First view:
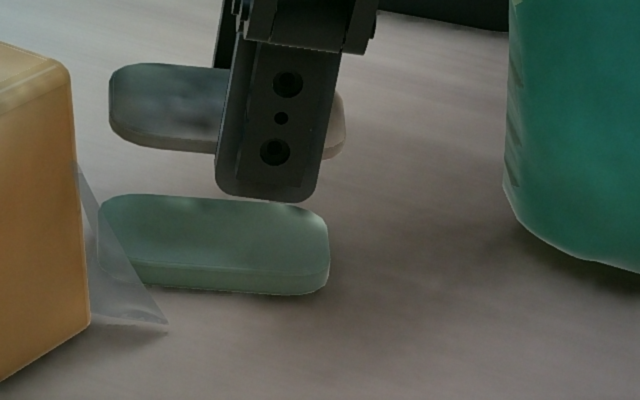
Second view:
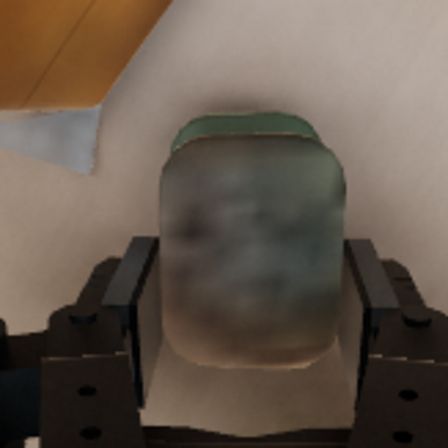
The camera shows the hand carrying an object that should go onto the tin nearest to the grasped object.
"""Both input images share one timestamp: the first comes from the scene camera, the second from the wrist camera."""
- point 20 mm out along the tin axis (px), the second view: (250, 242)
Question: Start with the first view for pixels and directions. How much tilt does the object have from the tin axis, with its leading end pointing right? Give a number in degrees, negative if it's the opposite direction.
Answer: -1
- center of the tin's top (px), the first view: (214, 231)
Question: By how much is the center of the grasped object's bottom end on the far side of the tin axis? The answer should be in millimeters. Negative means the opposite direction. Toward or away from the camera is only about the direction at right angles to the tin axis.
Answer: -0.2
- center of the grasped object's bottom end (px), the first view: (226, 119)
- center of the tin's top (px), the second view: (246, 218)
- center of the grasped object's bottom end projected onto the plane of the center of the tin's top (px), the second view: (245, 218)
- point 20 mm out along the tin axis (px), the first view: (222, 150)
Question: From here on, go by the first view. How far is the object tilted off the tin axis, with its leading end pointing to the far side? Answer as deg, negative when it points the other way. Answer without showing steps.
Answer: 4
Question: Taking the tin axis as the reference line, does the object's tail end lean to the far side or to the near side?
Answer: near side
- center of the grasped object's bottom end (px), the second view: (250, 253)
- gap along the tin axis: 27.6 mm
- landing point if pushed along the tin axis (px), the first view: (214, 231)
